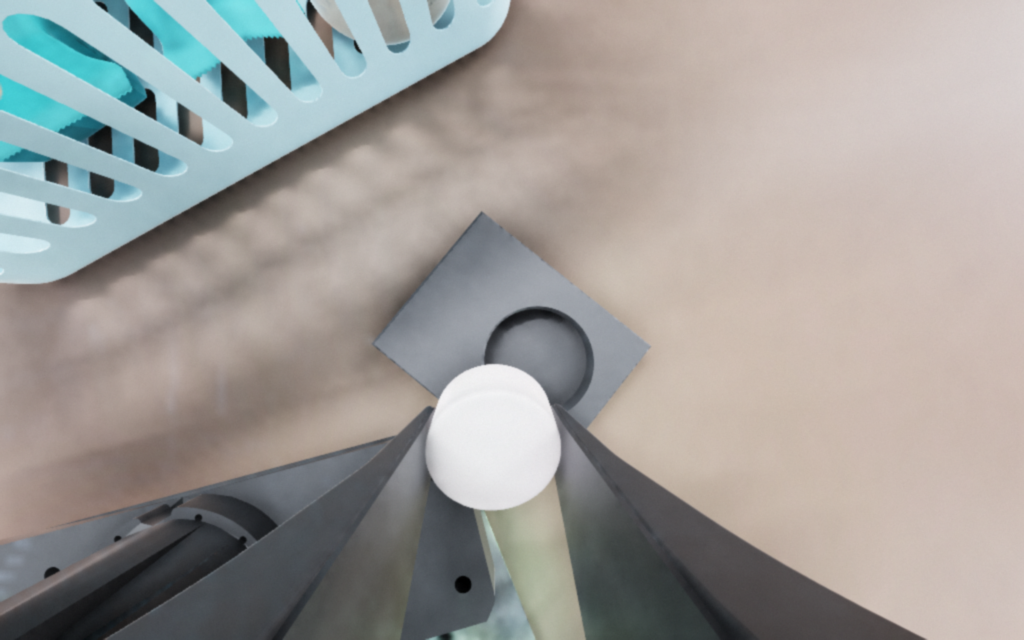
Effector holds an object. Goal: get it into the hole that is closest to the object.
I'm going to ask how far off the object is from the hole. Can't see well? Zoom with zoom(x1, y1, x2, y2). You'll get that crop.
zoom(330, 250, 670, 590)
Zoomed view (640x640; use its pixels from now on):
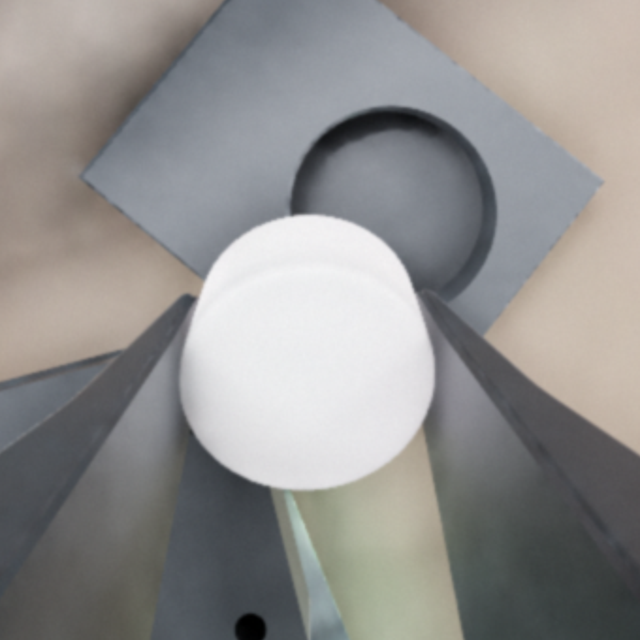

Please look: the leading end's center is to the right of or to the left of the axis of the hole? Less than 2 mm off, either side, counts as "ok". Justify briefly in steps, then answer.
Leading end at [308, 315], hole at [391, 211]
Gap along the axis ≈ 7.8 mm
Pushed straight in, it lands at [310, 305]
Its miss has a component of 80.4 px to the left
Scale that way ≈ 5.09 px/mm
Offset = 80.4 / 5.09 = 15.8 mm
=> Left

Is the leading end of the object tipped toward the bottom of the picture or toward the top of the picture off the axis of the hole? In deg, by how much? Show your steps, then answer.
Leading end at [308, 315]
10 mm back along its center line: [308, 347]
If it were straight, that would be at [304, 331]
The difference has a component of 16.8 px toward the bottom of the picture
At about 6.16 px/mm, that's 16.8 / 6.16 = 2.7 mm
Its back end leans asin(2.7 / 10) = 16° that way, so its leading end points toward the top of the picture
=> 16 deg up

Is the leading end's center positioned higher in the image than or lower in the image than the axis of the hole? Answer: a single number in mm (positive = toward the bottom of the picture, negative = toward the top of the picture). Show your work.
Leading end at [308, 315], hole at [391, 211]
Gap along the axis ≈ 7.8 mm
Pushed straight in, it lands at [310, 305]
Its miss has a component of 93.6 px toward the bottom of the picture
Scale that way ≈ 5.14 px/mm
Offset = 93.6 / 5.14 = 18.2 mm
=> 18.2
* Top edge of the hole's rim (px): [390, 105]
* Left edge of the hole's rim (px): [285, 211]
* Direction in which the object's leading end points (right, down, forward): [-0.06, -0.22, 0.97]
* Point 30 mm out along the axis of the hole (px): [408, 229]
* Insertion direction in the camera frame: [0.00, 0.05, 1.00]
